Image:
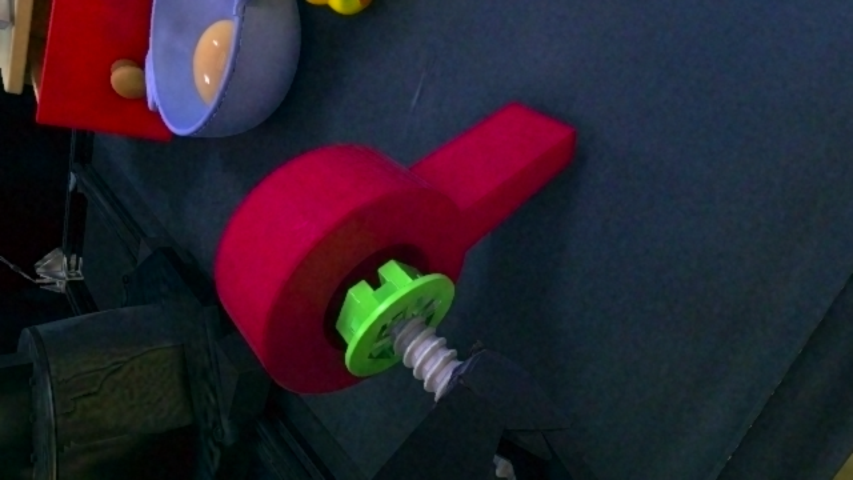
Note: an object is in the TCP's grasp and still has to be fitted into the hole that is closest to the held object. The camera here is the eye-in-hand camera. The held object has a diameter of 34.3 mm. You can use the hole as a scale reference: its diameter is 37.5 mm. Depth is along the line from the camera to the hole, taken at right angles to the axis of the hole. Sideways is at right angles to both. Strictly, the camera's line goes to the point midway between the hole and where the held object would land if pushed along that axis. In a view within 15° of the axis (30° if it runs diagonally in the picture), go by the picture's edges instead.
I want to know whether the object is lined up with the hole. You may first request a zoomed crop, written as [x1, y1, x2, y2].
[260, 150, 520, 410]
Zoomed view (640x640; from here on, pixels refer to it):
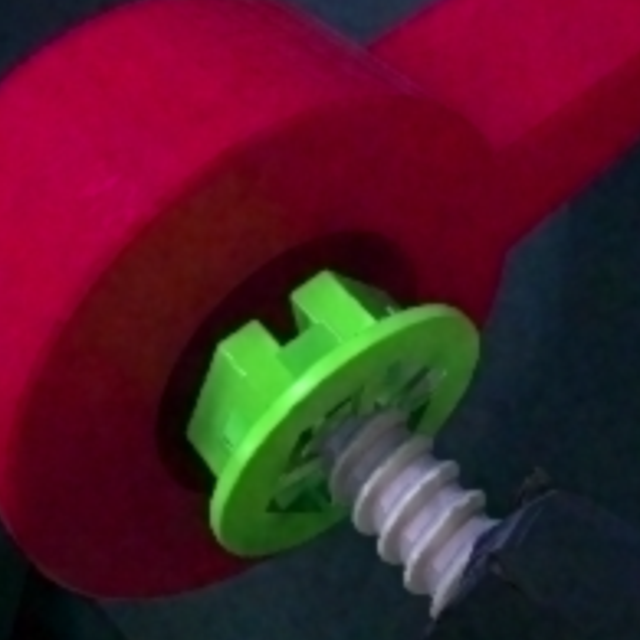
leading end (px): (286, 358)
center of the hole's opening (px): (297, 367)
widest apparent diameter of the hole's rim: 325 px
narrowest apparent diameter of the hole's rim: 180 px
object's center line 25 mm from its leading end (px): (434, 526)
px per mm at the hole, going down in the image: 8.6
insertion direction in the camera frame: [-0.65, -0.51, 0.56]
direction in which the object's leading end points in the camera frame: [-0.64, -0.62, 0.46]
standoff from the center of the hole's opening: 3 mm
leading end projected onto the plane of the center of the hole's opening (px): (269, 341)
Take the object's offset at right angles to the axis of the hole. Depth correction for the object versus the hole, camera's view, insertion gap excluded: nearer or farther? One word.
farther
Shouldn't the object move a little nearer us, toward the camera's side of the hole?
No
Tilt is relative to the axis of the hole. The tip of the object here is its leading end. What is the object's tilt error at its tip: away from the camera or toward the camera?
The tip is off by 8° toward the camera.
